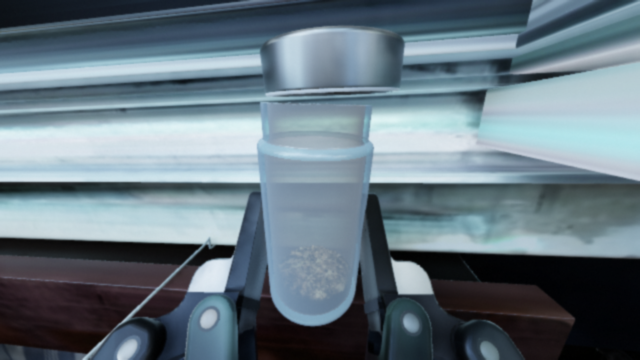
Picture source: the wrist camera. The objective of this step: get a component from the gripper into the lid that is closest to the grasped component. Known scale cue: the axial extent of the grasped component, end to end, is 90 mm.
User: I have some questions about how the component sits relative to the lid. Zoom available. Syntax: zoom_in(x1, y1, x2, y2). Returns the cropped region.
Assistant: zoom_in(170, 30, 500, 360)
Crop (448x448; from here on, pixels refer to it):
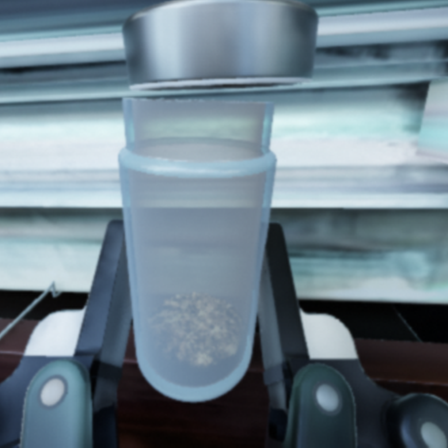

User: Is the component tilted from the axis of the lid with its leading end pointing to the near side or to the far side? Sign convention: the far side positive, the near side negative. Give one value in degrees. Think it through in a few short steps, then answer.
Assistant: Leading end at (199, 99)
50 mm back along its center line: (196, 263)
If it were straight, that would be at (205, 262)
The difference has a component of 0.6 px to the near side
At about 1.76 px/mm, that's 0.6 / 1.76 = 0.3 mm
Its rear end leans asin(0.3 / 50) = 0° that way
So: 0

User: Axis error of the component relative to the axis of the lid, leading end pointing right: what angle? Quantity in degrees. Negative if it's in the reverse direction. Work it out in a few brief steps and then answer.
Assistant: Leading end at (199, 99)
50 mm back along its center line: (196, 263)
If it were straight, that would be at (205, 262)
The difference has a component of 9.2 px left
At about 3.04 px/mm, that's 9.2 / 3.04 = 3.0 mm
Its rear end leans asin(3.0 / 50) = 3° that way, so its leading end points right
So: 3

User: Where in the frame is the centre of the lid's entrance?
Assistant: (218, 86)

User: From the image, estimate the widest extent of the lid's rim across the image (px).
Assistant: 166 px

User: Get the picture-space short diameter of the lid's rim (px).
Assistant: 6 px

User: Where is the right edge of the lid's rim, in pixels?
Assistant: (299, 83)

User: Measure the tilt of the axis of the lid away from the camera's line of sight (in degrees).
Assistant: 88°

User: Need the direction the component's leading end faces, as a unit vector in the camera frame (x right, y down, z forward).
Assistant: [0.02, -0.93, -0.36]

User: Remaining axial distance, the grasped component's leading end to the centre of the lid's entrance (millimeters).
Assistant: 2.9 mm

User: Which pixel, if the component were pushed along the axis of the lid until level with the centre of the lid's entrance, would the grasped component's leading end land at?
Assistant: (198, 87)
